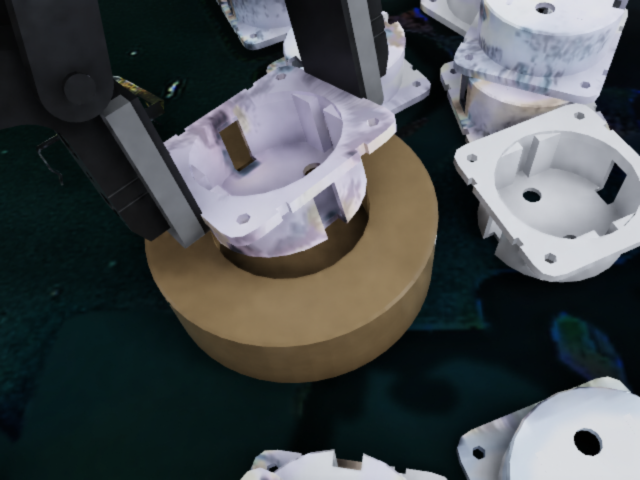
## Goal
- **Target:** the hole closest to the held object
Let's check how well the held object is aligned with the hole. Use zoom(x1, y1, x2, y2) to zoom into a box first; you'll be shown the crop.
zoom(200, 60, 500, 360)
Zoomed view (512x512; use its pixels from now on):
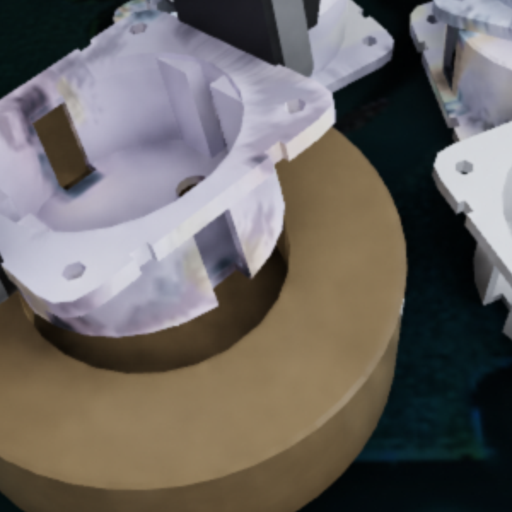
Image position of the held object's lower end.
(147, 232)
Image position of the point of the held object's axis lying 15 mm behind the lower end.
(117, 155)
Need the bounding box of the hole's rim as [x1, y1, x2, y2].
[16, 152, 289, 373]
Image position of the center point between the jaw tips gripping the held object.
(106, 145)
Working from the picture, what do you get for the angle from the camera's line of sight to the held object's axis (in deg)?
49°
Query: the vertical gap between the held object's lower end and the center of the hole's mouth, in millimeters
5.8 mm
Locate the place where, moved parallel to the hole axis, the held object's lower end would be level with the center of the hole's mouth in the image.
(153, 255)
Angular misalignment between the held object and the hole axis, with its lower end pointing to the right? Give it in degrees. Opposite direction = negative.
7
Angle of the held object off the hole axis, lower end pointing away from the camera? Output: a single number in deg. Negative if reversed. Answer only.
-10
